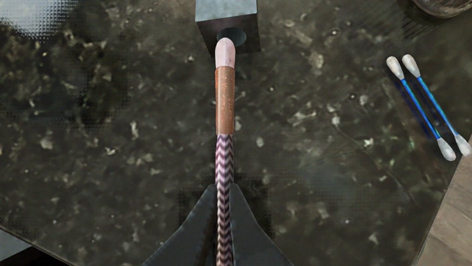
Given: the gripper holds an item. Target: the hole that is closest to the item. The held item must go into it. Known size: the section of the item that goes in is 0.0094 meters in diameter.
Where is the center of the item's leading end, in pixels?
[225, 38]
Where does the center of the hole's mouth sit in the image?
[231, 37]
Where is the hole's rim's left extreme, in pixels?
[216, 37]
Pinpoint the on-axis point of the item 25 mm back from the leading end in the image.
[225, 88]
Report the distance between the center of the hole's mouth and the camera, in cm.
13.4 cm
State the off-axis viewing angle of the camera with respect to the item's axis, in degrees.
60
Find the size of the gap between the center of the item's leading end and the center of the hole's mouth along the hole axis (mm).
3.6
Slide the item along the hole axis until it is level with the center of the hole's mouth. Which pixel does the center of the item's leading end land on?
[225, 32]
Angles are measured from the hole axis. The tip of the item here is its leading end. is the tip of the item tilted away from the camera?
no
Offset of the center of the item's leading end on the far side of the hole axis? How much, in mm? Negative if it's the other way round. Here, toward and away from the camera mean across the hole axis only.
-3.6
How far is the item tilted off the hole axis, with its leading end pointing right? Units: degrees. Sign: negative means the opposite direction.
1
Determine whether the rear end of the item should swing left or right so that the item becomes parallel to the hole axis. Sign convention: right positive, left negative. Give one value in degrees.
1
